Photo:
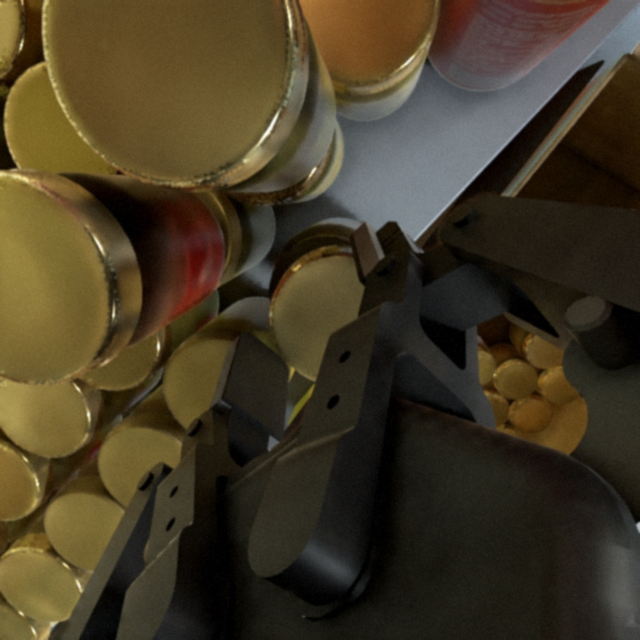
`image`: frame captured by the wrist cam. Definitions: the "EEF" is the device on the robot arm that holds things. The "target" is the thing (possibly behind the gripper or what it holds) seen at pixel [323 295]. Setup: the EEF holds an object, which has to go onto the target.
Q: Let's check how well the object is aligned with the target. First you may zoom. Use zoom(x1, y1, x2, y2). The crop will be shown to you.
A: zoom(230, 170, 480, 420)
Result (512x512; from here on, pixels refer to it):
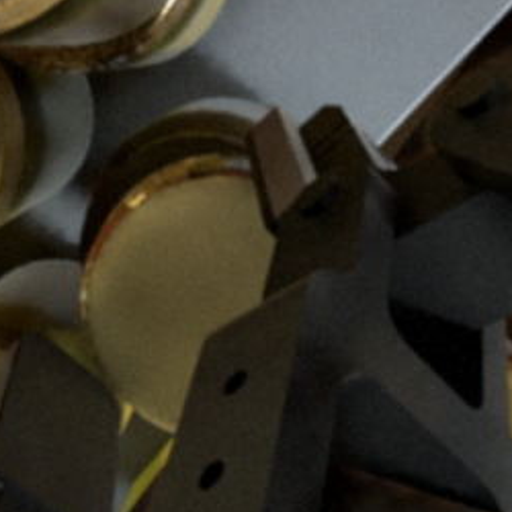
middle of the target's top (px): (191, 256)
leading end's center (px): (229, 295)
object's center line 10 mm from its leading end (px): (223, 315)
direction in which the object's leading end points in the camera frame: [0.15, -0.34, 0.93]
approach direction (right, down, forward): [0.13, -0.28, 0.95]

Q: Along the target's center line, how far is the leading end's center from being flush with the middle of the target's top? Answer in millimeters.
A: Unclear when looking along the axis: roughly 0 to 12 mm. A side view would help.
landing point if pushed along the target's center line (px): (233, 282)

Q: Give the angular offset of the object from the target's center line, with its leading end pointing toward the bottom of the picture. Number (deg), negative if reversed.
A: -4

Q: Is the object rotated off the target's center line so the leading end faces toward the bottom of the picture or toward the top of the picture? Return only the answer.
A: up

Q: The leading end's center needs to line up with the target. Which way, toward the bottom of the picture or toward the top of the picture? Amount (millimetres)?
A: 4.8 mm up

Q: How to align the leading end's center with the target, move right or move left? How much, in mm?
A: 8.0 mm left

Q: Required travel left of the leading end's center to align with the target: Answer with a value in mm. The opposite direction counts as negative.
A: +8.0
